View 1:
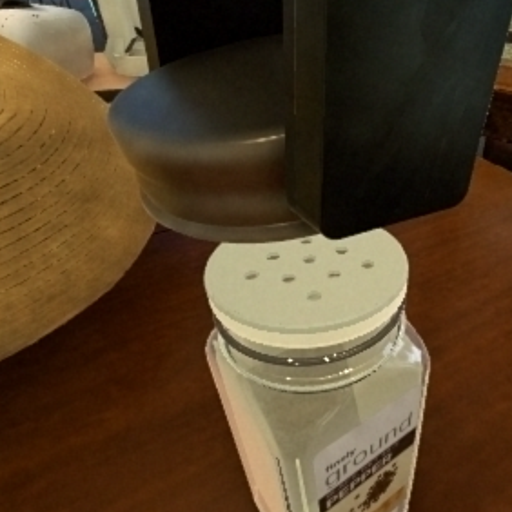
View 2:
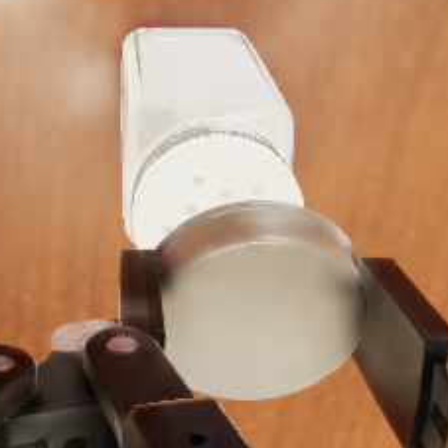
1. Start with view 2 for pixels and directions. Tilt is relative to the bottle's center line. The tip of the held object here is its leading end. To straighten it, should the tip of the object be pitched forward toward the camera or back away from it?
The tip should be pitched back away from the camera.

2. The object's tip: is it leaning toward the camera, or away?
toward

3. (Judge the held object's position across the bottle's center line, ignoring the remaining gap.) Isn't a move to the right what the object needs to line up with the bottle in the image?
No

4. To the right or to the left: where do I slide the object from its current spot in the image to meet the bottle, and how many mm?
To the left, 2.5 mm

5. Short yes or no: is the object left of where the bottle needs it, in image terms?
No

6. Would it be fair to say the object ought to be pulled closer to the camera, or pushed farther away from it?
pulled

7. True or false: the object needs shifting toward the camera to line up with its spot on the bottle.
True

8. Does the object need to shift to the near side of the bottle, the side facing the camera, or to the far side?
near
